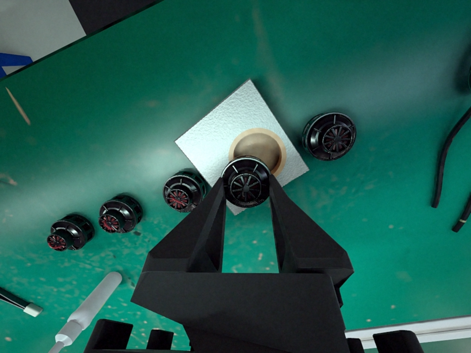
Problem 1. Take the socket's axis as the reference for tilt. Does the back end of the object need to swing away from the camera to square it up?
Yes
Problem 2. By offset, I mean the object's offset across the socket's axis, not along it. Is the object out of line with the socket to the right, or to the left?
left
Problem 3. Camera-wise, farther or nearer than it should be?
Farther
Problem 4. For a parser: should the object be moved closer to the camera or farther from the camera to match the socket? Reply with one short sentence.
It should be moved closer to the camera.
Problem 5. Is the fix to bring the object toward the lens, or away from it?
Toward the lens, 15 mm.
